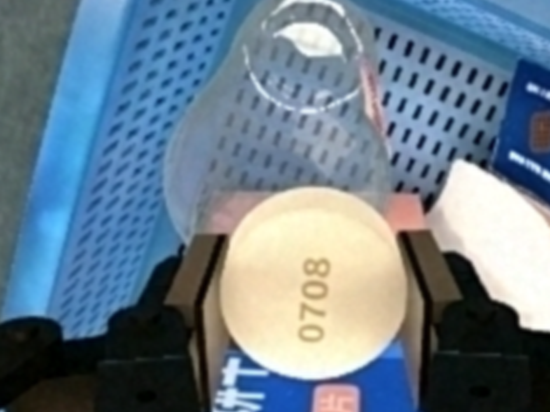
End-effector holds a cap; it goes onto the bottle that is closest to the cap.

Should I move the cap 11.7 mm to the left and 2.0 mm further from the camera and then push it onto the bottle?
Not yet. Tilt the cap's rear end 3° to the left and 8° further from the camera, pivoting on its leading end. Then make that move, and slide it straight on.
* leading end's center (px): [313, 266]
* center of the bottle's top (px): [259, 252]
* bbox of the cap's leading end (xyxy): [227, 184, 398, 341]
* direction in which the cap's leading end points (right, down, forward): [0.03, -0.23, 0.97]
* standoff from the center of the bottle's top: 5.2 mm
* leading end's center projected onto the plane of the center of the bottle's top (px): [314, 254]
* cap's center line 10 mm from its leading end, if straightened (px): [310, 292]
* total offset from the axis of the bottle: 11.9 mm
